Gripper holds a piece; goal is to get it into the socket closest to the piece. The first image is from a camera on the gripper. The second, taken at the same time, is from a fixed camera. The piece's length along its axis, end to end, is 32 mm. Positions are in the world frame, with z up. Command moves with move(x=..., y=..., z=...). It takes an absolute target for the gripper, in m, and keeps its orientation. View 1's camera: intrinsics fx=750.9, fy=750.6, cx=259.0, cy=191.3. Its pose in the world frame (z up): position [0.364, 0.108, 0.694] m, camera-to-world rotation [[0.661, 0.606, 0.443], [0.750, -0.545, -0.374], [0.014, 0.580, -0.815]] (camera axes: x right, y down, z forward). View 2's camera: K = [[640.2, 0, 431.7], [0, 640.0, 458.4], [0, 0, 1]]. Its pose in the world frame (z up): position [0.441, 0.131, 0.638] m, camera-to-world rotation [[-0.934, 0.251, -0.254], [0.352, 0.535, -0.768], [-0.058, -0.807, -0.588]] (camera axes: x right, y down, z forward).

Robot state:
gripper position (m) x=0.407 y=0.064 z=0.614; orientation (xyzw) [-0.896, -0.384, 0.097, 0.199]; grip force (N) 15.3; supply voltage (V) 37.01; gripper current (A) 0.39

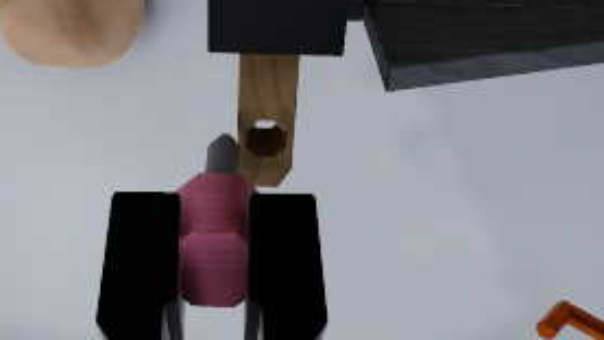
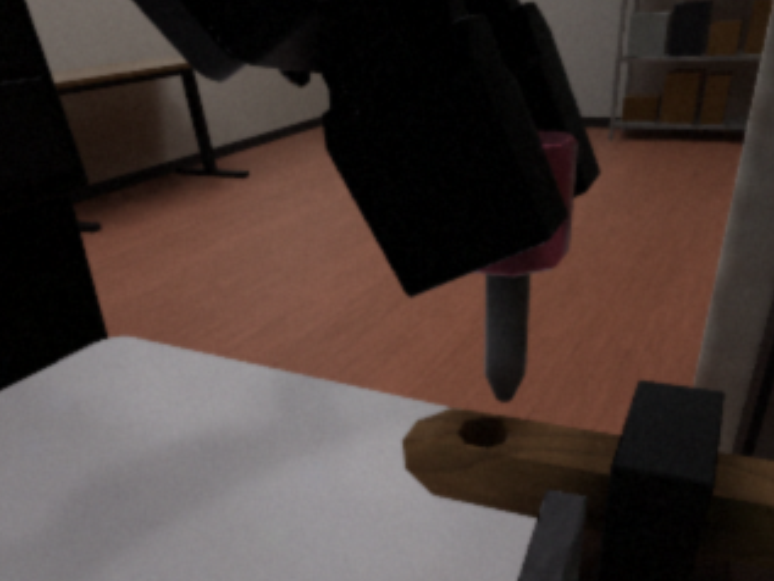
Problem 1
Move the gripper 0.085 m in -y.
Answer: move(x=0.407, y=-0.021, z=0.614)
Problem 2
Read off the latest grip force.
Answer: 15.3 N
